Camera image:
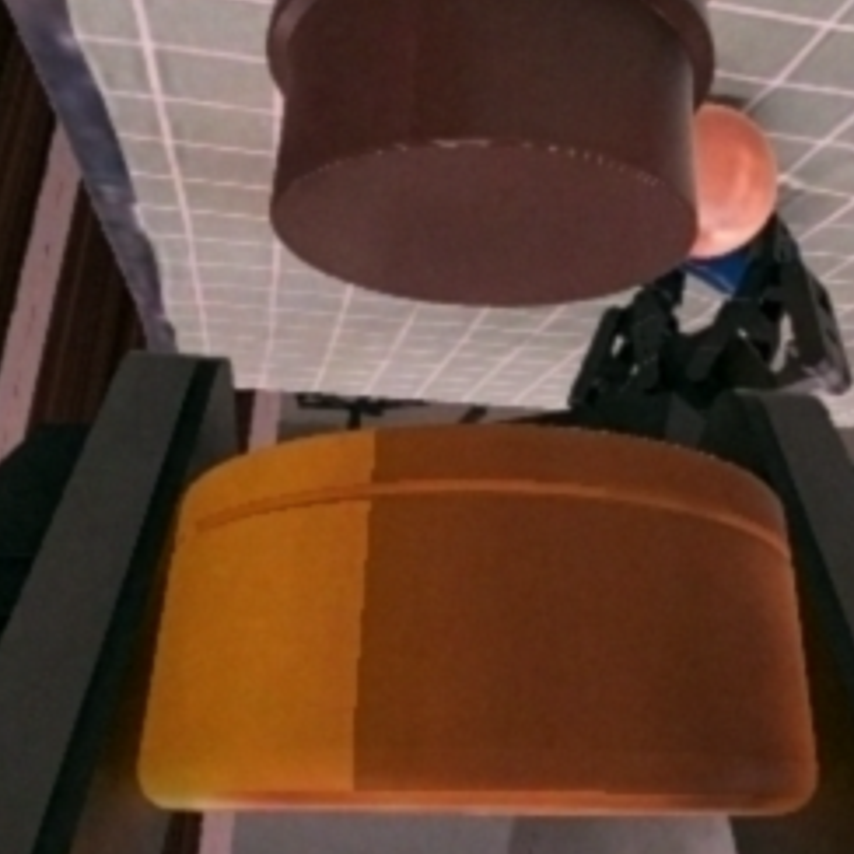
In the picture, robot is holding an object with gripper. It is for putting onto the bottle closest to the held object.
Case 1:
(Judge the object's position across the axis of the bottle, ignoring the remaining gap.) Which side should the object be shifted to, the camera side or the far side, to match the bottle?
The far side, 4 mm.
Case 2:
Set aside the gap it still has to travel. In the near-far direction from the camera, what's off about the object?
It's too near the camera.
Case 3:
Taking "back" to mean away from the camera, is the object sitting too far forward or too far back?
too far forward
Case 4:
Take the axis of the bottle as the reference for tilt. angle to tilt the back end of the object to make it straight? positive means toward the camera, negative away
-10°
